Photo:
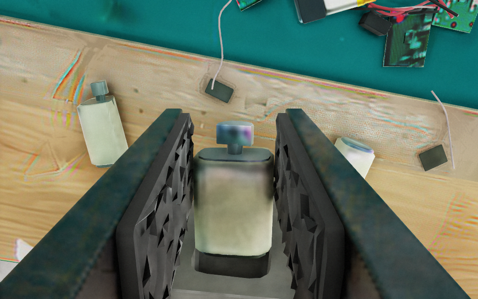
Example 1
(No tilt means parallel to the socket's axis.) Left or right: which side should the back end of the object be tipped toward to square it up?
Right
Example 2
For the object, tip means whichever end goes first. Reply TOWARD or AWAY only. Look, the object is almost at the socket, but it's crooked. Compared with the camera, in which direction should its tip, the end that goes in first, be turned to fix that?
AWAY
